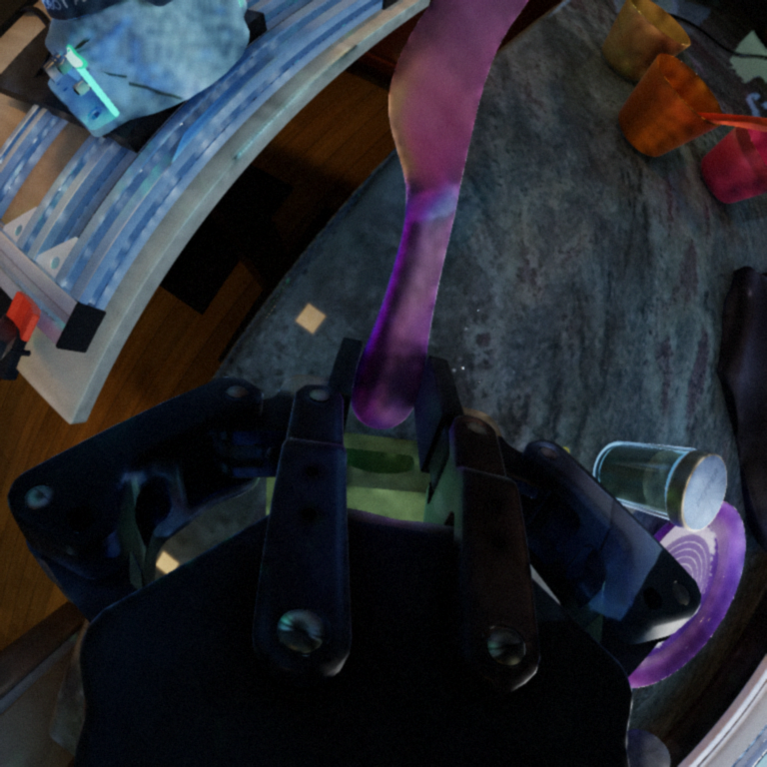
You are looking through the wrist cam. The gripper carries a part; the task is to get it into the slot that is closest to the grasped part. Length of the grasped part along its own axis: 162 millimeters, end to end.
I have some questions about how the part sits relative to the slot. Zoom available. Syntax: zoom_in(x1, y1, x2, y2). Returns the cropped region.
zoom_in(190, 200, 590, 600)
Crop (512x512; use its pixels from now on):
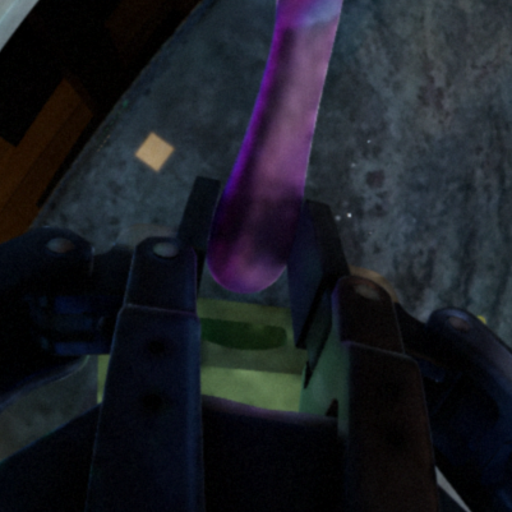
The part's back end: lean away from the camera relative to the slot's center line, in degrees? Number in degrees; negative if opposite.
-10
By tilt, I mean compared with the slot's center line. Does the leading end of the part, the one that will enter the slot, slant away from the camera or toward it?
away
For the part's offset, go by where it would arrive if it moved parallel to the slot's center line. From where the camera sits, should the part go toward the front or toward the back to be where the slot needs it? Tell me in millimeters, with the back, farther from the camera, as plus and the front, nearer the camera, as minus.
-1 mm
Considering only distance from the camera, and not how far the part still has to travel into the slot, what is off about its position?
It is too far from the camera
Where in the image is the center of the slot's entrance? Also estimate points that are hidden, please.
x=243, y=335
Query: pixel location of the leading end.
x=241, y=286
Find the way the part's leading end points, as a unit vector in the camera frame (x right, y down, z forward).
[-0.18, 0.77, 0.62]
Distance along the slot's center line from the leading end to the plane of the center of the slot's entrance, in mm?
17 mm
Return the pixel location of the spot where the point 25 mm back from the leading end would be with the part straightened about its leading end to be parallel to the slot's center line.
x=259, y=211
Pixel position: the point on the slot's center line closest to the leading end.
x=254, y=292
